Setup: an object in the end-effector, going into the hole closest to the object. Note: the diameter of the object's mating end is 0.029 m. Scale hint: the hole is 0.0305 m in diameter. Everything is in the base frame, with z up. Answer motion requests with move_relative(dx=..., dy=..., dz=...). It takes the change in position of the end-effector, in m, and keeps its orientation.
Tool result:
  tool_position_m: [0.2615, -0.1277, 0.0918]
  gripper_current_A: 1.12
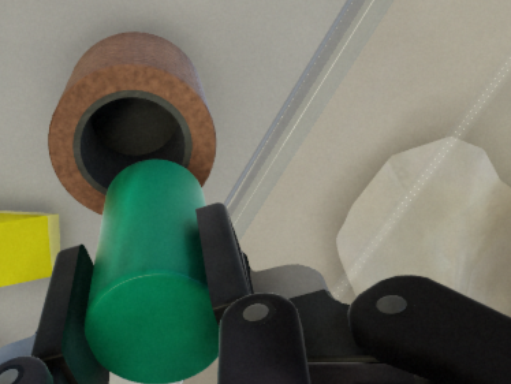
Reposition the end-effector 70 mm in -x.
move_relative(dx=-0.0700, dy=0.0000, dz=0.0000)
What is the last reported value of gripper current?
1.12 A
